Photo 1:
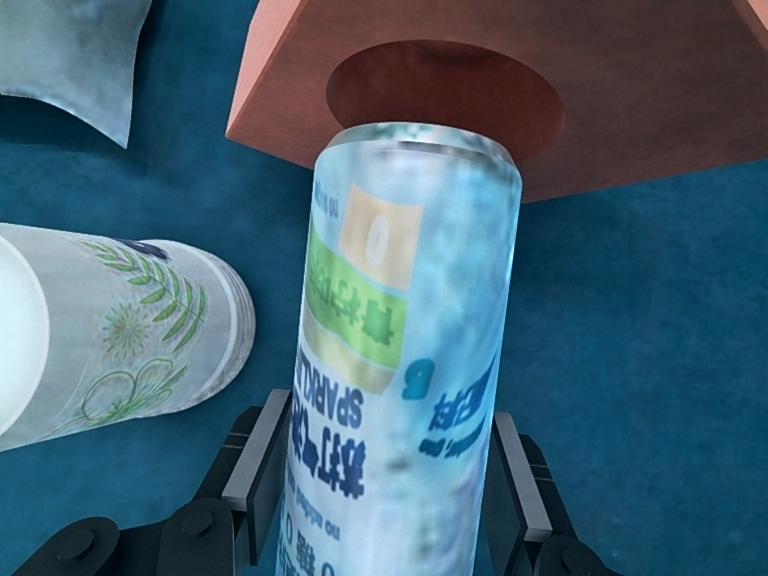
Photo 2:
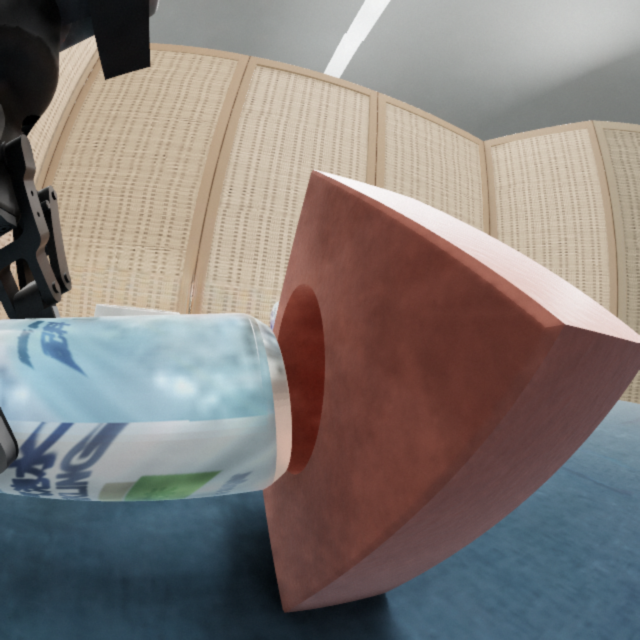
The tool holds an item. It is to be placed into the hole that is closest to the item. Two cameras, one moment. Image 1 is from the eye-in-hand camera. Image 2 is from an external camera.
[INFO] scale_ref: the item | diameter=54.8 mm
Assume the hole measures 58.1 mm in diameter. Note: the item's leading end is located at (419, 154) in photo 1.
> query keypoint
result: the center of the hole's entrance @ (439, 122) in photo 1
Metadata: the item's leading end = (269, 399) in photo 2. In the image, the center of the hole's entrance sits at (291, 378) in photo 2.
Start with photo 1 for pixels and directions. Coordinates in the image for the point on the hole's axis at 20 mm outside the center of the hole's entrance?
(425, 198)
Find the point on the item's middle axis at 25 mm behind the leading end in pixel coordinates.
(409, 246)
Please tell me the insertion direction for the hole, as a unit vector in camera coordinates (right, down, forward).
[0.18, -0.98, 0.07]
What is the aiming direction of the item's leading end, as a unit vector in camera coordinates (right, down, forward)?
[0.11, -0.99, -0.06]
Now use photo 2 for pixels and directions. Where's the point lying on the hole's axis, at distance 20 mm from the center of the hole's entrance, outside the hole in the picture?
(225, 373)
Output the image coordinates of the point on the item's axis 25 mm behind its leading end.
(189, 406)
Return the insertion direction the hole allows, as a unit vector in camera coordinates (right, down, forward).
[0.94, 0.11, 0.32]
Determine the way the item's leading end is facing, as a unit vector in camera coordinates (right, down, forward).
[0.92, -0.02, 0.39]
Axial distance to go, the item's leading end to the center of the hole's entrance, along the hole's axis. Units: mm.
6 mm
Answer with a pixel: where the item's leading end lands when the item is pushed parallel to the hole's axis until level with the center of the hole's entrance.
(286, 400)
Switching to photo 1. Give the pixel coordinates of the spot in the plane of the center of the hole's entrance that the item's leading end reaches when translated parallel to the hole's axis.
(423, 134)
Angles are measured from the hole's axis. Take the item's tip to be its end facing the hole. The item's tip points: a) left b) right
a
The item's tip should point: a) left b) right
b
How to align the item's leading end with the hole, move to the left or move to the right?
Right
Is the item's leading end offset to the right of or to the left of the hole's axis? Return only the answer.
Left
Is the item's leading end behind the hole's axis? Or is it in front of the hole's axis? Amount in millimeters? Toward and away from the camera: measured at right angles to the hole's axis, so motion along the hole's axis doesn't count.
8 mm behind
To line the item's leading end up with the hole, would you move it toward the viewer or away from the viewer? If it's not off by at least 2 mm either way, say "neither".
Toward
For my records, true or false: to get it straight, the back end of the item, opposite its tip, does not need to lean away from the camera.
True
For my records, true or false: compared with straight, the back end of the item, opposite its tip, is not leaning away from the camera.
False
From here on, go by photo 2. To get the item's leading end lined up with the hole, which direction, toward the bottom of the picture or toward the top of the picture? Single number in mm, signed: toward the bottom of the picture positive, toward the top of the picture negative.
-7
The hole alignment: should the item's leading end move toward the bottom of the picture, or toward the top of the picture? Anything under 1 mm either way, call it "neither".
Up
